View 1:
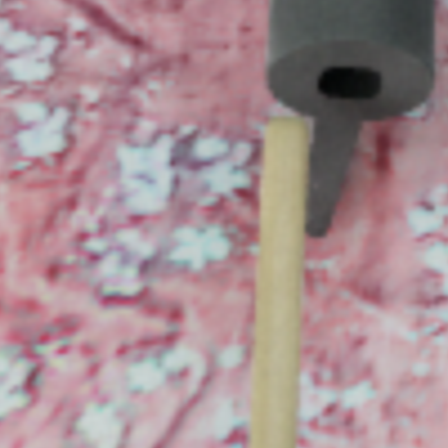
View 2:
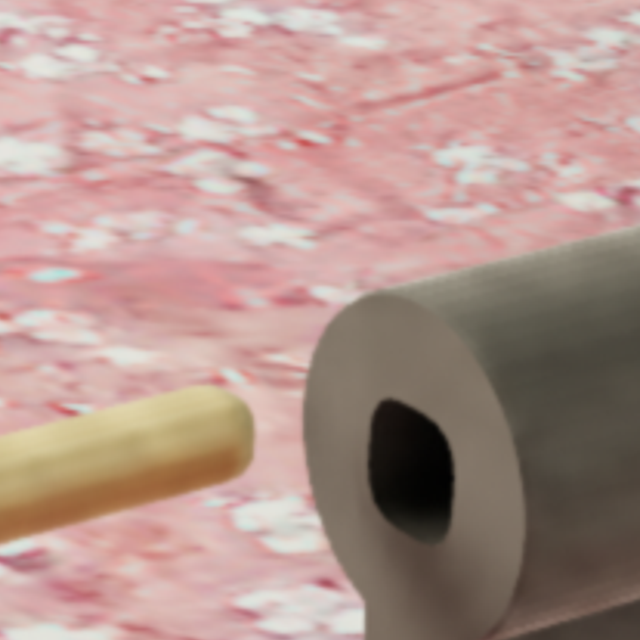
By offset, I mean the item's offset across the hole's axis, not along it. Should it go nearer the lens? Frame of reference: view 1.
No
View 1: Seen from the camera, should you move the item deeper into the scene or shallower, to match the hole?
Deeper
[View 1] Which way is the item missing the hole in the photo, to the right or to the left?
It's missing it to the left.
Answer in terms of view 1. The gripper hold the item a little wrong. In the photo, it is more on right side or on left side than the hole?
Left side
